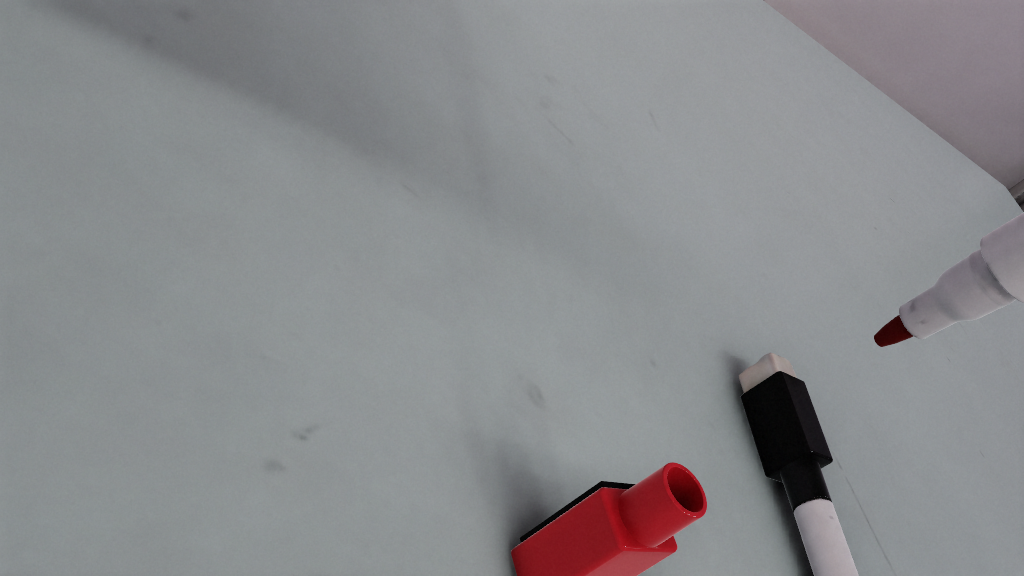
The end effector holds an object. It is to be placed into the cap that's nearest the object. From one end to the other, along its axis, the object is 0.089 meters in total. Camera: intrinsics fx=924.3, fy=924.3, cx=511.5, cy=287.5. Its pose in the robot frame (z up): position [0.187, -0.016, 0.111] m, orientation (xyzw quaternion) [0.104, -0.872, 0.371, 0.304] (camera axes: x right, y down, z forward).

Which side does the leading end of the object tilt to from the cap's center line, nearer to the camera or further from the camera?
Further
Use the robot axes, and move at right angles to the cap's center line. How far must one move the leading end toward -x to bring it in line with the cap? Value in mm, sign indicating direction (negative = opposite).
2
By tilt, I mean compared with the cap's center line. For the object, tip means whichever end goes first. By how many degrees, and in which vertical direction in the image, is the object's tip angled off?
4° up
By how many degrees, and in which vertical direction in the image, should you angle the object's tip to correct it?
4° down
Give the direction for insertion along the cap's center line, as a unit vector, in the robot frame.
[0.00, 0.00, -1.00]
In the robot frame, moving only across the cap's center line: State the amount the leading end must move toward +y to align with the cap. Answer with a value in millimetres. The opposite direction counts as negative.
2
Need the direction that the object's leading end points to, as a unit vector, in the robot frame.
[-0.06, -0.15, -0.99]
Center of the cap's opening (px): (685, 489)
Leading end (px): (877, 341)
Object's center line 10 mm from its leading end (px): (944, 303)
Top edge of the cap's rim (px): (671, 468)
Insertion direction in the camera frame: [-0.61, 0.58, 0.54]
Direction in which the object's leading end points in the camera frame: [-0.56, 0.50, 0.67]
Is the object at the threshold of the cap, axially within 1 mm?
No
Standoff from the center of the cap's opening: 37 mm
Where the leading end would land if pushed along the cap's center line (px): (675, 477)
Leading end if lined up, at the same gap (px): (889, 355)
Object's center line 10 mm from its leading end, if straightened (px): (944, 296)
